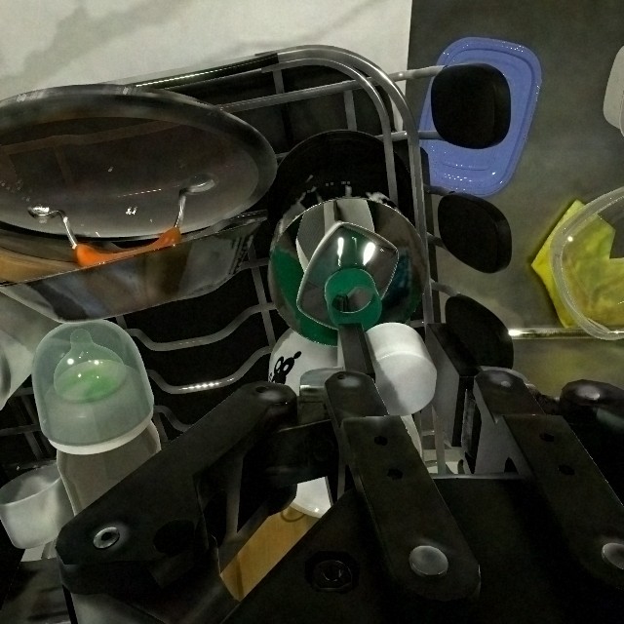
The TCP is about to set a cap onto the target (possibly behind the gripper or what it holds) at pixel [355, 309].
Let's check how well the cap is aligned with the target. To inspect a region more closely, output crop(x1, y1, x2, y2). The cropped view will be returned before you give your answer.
crop(280, 250, 430, 400)
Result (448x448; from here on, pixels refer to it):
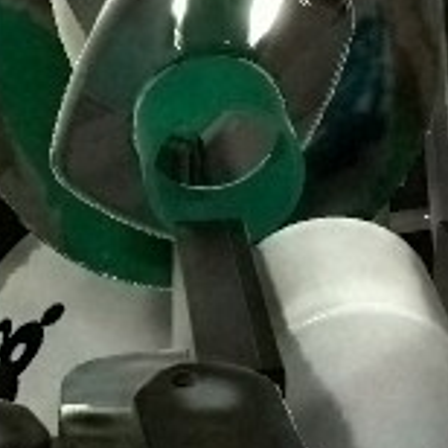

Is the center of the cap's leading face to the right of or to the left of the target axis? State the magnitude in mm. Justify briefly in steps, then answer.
Leading end at [325, 312], target at [225, 177]
Gap along the axis ≈ 31.6 mm
Pushed straight on, it lands at [282, 186]
Its miss has a component of 52.4 px to the right
Scale that way ≈ 8.02 px/mm
Offset = 52.4 / 8.02 = 6.5 mm
Answer: Right, 6.5 mm

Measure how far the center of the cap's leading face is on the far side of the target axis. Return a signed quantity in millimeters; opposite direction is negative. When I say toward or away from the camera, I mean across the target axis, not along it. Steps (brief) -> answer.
Leading end at [325, 312], target at [225, 177]
Gap along the axis ≈ 31.6 mm
Pushed straight on, it lands at [282, 186]
Its miss has a component of 25.3 px further from the camera
Scale that way ≈ 7.15 px/mm
Offset = 25.3 / 7.15 = 3.5 mm
Answer: 3.5

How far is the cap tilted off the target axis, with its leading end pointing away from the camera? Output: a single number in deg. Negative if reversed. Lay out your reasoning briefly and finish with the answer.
Leading end at [325, 312]
10 mm back along its center line: [342, 362]
If it were straight, that would be at [342, 361]
The difference has a component of 1.5 px further from the camera
At about 8.25 px/mm, that's 1.5 / 8.25 = 0.2 mm
Its back end leans asin(0.2 / 10) = 1° that way, so its leading end points nearer to the camera
Answer: -1
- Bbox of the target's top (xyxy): [144, 103, 304, 248]
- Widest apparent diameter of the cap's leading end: 218 px
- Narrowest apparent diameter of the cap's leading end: 183 px
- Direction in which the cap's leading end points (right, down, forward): [-0.05, -0.44, 0.89]
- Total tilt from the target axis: 1°
